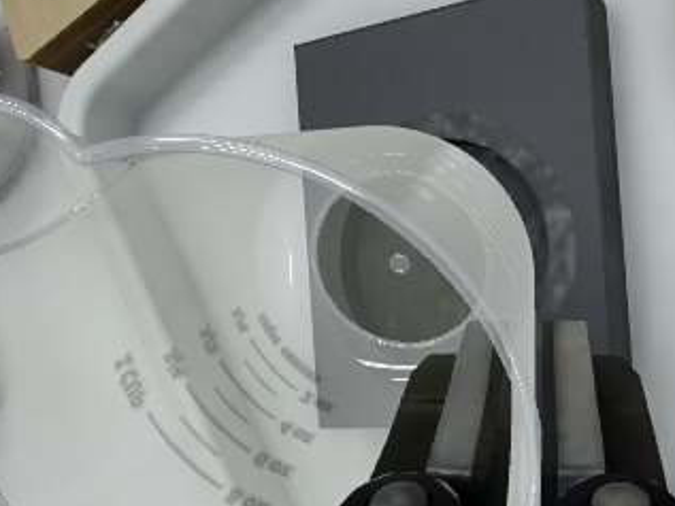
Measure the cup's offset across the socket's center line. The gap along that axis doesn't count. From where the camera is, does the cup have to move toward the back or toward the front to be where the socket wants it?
back
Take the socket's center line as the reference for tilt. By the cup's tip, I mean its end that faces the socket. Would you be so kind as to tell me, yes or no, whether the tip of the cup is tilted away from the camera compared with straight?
Yes
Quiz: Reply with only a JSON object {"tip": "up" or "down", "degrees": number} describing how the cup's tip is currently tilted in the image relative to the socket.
{"tip": "up", "degrees": 18.4}
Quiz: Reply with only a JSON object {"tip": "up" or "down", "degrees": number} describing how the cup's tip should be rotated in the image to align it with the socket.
{"tip": "down", "degrees": 18.4}
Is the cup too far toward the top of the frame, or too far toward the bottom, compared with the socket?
Too far toward the bottom
